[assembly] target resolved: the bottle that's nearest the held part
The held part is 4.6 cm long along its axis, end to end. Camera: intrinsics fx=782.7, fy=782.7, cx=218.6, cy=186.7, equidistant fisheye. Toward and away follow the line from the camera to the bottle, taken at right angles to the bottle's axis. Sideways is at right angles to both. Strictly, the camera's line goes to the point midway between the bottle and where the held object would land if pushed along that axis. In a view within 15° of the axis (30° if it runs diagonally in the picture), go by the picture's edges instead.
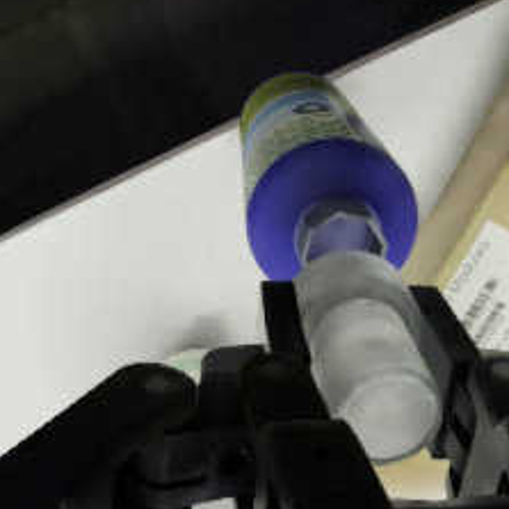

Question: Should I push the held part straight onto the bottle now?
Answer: Not yet. Tilt the held part's tail end 2 deg away from the camera, pivoting on its leading end. Shift the held part 4.4 mm right and 2.4 mm away from the camera. Then slide it straight on.
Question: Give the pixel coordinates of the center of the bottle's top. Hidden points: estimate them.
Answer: (344, 253)
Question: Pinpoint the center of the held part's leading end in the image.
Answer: (346, 311)
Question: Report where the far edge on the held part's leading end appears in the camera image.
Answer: (365, 365)
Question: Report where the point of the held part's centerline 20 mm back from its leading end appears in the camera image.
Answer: (362, 352)
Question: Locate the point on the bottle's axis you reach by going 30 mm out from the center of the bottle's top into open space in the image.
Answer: (364, 303)
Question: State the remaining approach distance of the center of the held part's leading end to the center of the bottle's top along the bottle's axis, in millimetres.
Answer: 35.3 mm
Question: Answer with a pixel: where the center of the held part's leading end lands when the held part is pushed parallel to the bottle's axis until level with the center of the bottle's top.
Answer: (326, 251)
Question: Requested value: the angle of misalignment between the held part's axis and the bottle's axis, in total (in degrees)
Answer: 3
